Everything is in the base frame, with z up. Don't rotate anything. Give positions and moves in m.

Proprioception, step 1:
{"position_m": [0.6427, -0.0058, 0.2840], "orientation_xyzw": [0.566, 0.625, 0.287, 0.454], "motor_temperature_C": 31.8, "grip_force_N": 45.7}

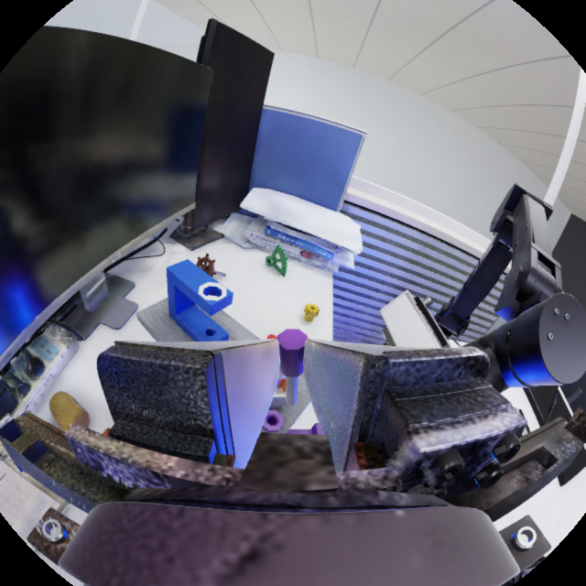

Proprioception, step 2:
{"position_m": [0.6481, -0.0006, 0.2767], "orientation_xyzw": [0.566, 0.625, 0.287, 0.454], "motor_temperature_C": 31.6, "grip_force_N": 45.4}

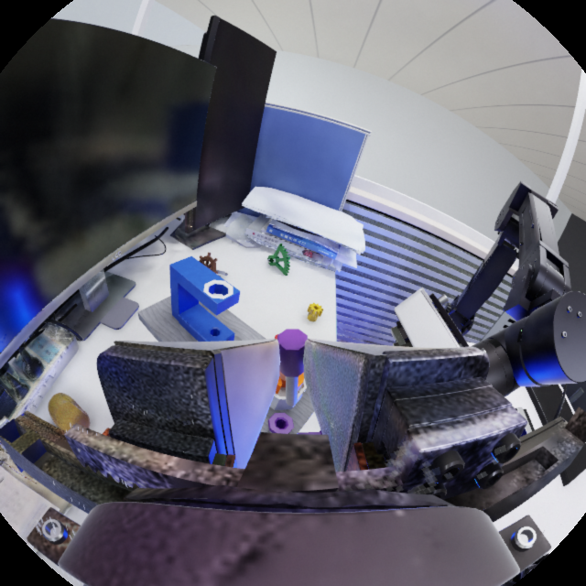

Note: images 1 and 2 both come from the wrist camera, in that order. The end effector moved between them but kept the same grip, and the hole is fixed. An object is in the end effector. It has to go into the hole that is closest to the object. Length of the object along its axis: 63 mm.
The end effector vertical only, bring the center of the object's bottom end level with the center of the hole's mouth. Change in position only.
[0.0000, 0.0000, -0.0300]

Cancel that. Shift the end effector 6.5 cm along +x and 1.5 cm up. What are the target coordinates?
[0.7131, -0.0006, 0.2917]
